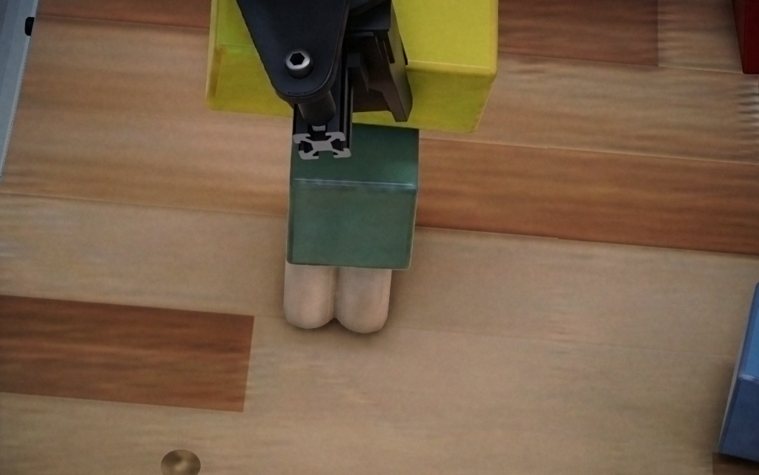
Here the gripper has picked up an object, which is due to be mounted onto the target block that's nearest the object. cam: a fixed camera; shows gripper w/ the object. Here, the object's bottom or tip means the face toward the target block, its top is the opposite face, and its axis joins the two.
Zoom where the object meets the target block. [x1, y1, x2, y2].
[170, 0, 540, 370]
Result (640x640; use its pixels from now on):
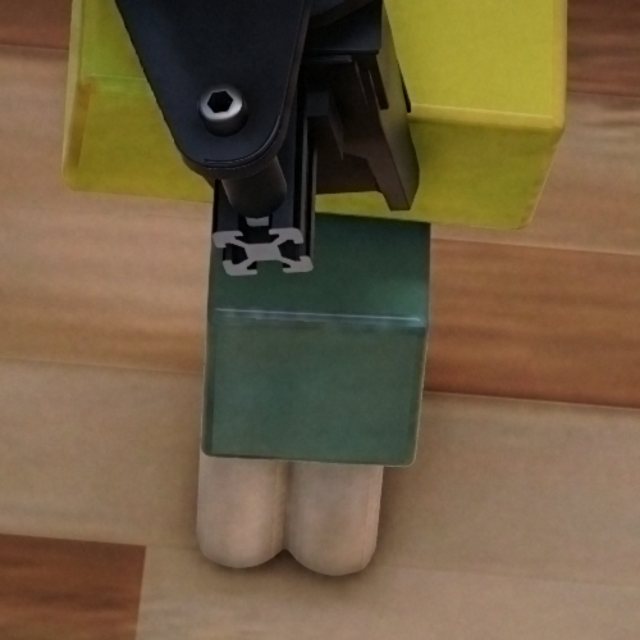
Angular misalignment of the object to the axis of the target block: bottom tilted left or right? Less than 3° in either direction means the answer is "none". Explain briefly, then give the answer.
Bottom at (299, 116)
10 mm back along its center line: (309, 79)
If it were straight, that would be at (303, 62)
The difference has a component of 7.2 px right
At about 7.87 px/mm, that's 7.2 / 7.87 = 0.9 mm
Its top leans asin(0.9 / 10) = 5° that way, so its bottom points left
Answer: left
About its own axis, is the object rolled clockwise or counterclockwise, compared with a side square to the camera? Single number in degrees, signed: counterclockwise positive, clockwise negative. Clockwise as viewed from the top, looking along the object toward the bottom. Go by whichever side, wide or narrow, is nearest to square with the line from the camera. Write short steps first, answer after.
Across its bottom, its midline runs from (66, 95) to (529, 137)
Square to the camera, that would run from (72, 58) to (525, 175)
So it's rolled about 11° counterclockwise
Answer: 11
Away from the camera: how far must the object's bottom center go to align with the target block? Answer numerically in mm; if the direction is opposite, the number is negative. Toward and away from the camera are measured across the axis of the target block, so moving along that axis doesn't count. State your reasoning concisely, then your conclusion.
Bottom at (299, 116), target block at (321, 235)
Gap along the axis ≈ 6.8 mm
Pushed straight on, it lands at (297, 152)
Its miss has a component of 80.6 px farther from the camera
Scale that way ≈ 5.71 px/mm
Offset = 80.6 / 5.71 = 14.1 mm
Answer: -14.1
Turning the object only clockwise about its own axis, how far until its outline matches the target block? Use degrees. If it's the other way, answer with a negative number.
1
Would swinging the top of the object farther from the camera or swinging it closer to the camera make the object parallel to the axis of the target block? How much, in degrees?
farther, 15°
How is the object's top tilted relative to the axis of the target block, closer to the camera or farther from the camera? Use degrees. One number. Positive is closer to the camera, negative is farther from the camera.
15
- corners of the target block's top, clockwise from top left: (215, 145), (434, 158), (430, 327), (204, 314)
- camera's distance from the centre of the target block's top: 57.9 cm
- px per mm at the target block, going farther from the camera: 5.8
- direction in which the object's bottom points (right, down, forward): [-0.13, 0.42, 0.90]
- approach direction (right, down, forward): [-0.06, 0.64, 0.77]
